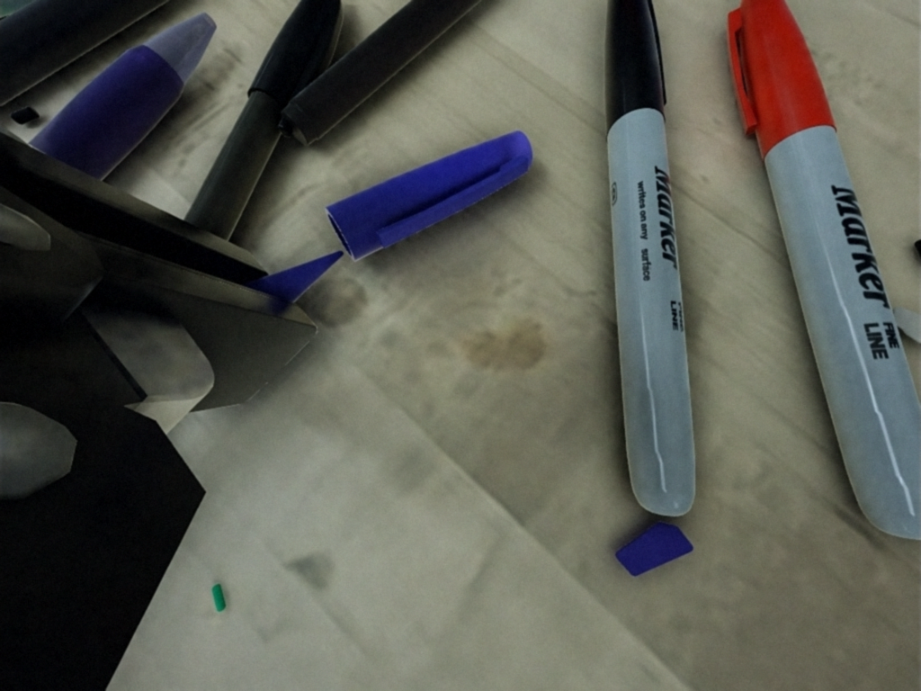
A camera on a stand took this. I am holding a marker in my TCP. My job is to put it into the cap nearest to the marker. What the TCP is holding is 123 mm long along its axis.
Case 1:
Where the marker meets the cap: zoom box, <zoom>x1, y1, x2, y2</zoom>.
<zoom>250, 170, 400, 320</zoom>
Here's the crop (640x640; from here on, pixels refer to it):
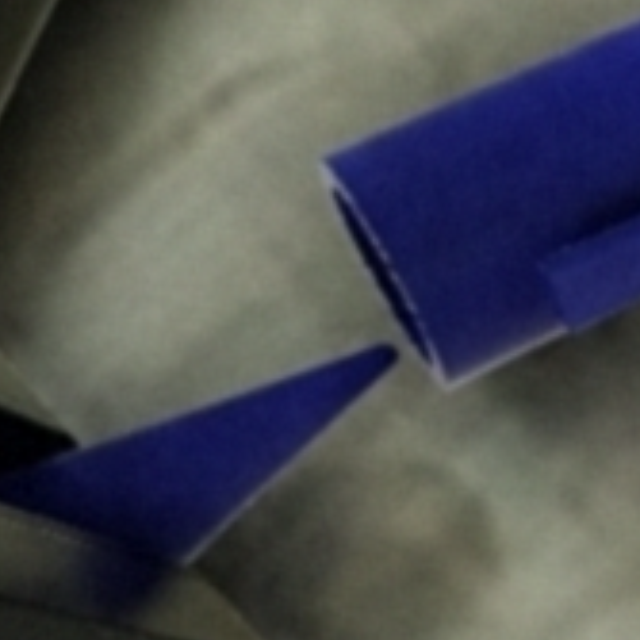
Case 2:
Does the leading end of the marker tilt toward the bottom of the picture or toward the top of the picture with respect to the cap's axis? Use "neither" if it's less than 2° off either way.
Up
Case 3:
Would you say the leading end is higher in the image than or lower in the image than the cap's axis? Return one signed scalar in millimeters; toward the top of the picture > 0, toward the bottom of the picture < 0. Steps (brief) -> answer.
Leading end at (394, 350), cap at (383, 278)
Gap along the axis ≈ 1.1 mm
Pushed straight in, it lands at (414, 340)
Its miss has a component of 69.0 px toward the bottom of the picture
Scale that way ≈ 21.75 px/mm
Offset = 69.0 / 21.75 = 3.2 mm
Answer: -3.2
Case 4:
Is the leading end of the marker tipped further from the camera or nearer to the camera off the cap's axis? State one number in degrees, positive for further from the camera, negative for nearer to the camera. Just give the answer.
12
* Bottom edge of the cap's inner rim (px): (433, 368)
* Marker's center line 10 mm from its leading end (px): (222, 454)
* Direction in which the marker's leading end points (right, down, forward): [0.69, -0.61, 0.38]
